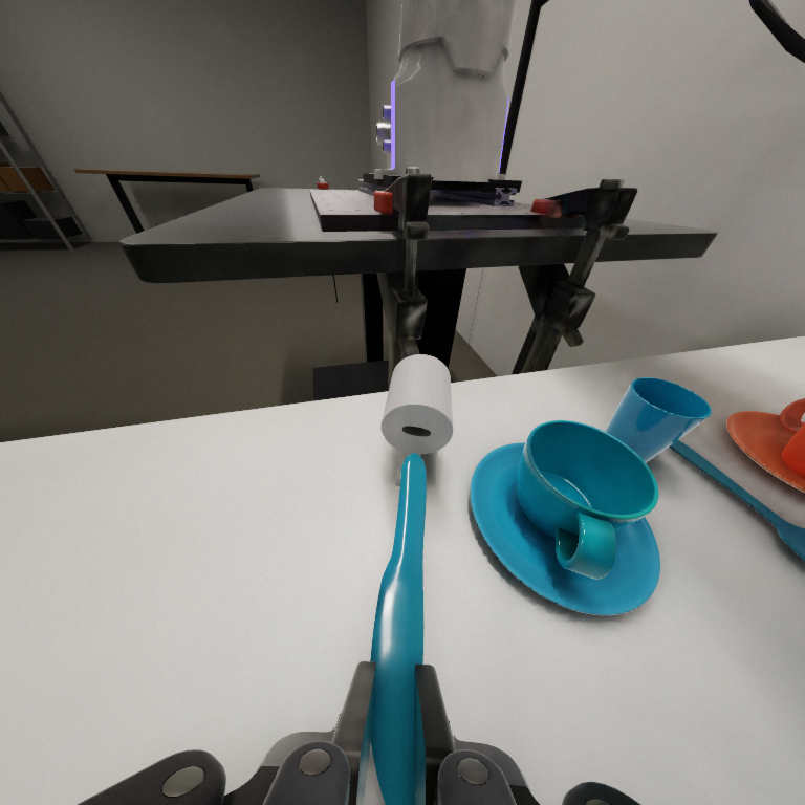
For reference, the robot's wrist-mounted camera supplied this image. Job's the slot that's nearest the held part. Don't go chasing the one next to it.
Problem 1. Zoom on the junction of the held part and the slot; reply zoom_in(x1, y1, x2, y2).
zoom_in(330, 390, 490, 550)
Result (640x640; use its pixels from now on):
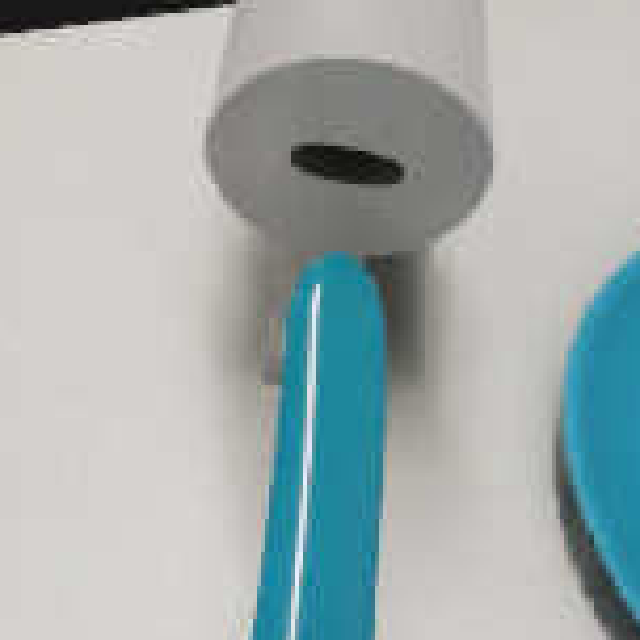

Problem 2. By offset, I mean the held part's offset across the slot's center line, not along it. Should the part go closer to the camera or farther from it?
Closer

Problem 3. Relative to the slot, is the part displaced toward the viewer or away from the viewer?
Away from the viewer

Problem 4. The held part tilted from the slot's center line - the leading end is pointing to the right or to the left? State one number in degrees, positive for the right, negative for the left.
-1

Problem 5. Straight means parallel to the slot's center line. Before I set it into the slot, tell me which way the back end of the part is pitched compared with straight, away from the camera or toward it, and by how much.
Away from the camera by 8°

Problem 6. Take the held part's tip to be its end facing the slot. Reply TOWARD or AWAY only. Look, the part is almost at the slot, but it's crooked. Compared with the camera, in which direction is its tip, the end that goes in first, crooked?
TOWARD

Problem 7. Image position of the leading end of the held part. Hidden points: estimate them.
[339, 256]

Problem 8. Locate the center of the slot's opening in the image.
[346, 165]

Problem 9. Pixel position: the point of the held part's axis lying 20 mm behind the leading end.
[329, 412]

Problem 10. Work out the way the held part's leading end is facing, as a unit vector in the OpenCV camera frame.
[0.09, -0.74, 0.66]

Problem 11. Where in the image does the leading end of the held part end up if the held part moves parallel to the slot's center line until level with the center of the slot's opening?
[345, 193]

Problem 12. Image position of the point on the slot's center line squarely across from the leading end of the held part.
[341, 228]

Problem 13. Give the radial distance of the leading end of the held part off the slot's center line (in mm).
5.4
